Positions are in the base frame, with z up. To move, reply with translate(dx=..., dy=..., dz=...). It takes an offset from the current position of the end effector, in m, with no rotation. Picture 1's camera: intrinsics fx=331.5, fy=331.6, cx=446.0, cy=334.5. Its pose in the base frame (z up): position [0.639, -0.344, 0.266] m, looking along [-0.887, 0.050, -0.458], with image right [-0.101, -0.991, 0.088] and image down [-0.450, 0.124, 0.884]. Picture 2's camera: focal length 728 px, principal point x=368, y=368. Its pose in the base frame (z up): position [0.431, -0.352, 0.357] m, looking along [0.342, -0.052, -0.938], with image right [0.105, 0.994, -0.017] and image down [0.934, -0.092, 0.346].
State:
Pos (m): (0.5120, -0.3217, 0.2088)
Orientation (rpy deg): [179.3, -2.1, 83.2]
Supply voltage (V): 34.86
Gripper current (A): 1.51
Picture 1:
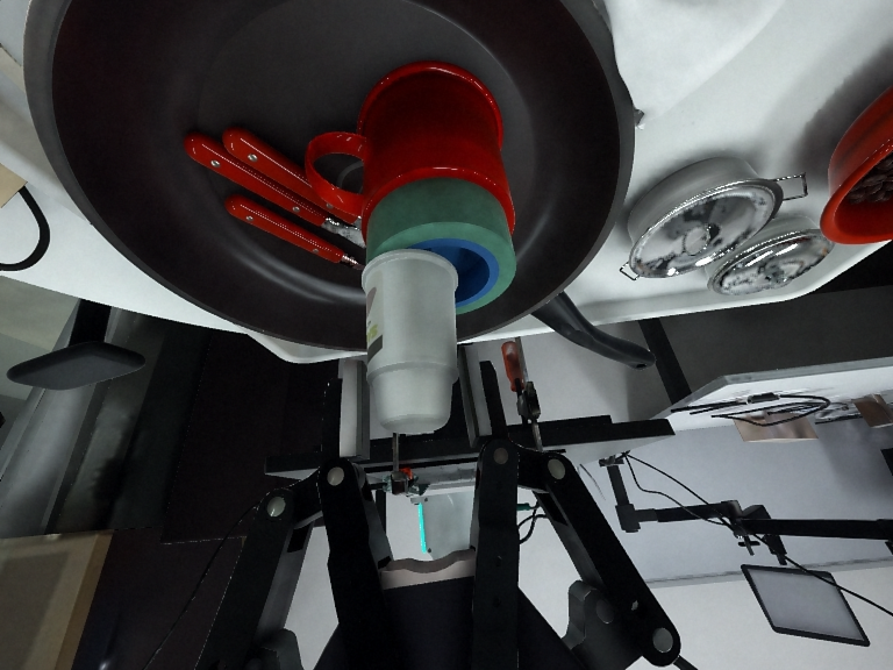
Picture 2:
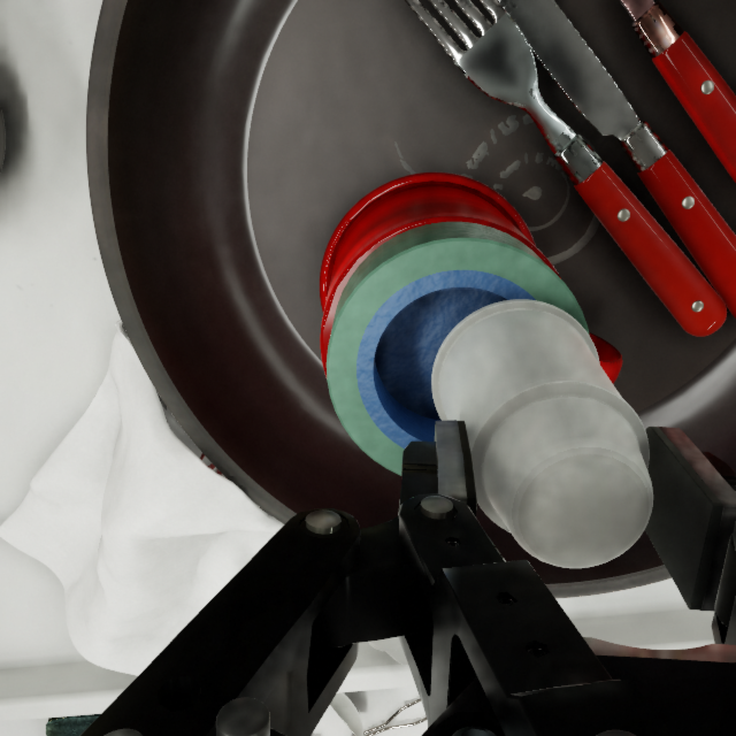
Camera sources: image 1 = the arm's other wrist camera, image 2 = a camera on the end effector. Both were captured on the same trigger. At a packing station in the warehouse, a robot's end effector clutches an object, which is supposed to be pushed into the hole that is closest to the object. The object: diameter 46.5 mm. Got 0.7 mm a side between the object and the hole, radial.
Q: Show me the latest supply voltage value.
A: 34.86 V
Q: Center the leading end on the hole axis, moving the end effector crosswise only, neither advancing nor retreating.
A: translate(dx=-0.0037, dy=-0.0152, dz=0.0000)
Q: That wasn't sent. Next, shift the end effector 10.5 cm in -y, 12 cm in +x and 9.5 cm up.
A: translate(dx=0.1200, dy=-0.1050, dz=0.0950)
